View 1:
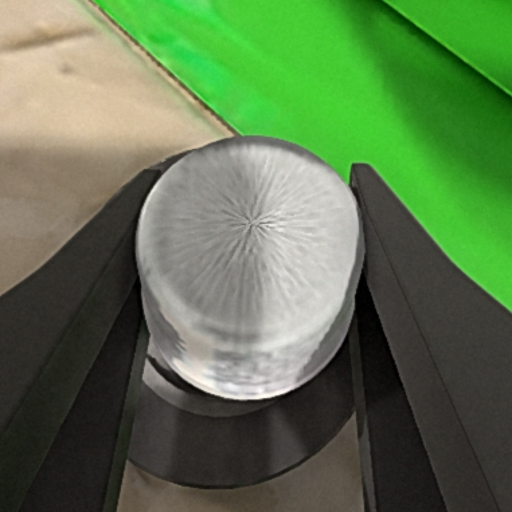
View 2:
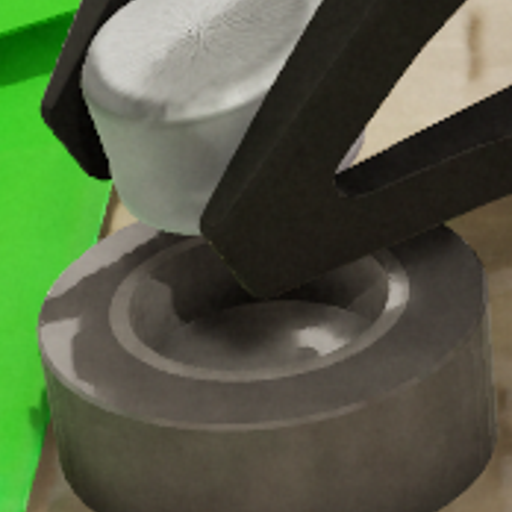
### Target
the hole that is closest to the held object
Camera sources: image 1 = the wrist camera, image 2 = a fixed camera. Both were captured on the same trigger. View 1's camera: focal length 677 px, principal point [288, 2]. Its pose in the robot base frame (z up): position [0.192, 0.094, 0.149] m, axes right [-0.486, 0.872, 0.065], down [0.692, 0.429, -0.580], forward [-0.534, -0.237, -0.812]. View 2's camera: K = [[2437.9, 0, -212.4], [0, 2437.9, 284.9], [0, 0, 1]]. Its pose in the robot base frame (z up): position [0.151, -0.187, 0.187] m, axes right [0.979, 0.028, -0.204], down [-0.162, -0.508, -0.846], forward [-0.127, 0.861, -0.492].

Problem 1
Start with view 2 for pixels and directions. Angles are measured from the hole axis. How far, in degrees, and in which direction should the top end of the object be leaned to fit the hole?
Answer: 9.5° to the right

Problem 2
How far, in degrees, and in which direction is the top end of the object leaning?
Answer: 9.5° to the left

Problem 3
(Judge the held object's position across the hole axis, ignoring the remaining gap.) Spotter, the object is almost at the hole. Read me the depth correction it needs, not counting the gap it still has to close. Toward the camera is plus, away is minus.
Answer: +5 mm

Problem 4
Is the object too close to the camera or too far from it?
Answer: Too far

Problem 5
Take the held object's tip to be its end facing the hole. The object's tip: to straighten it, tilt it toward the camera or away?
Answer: Toward, by 7.1°.

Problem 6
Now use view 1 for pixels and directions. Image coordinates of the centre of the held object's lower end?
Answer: [250, 284]

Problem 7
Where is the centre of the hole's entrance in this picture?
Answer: [226, 292]

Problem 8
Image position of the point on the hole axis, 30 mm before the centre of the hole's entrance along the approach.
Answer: [224, 242]

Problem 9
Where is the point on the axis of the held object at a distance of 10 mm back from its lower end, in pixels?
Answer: [250, 251]

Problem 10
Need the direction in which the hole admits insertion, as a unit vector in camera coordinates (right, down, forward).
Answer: [-0.06, 0.58, 0.81]

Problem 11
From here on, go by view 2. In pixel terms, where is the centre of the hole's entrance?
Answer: [257, 298]

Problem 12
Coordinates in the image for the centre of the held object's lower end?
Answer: [239, 151]

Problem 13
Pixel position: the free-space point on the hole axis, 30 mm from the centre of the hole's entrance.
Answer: [229, 86]

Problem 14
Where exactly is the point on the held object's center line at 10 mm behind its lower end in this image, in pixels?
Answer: [217, 87]

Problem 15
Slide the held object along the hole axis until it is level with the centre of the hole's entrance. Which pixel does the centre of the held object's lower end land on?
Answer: [255, 278]

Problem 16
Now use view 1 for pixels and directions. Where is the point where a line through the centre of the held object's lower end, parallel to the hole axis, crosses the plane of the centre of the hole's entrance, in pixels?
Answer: [248, 309]
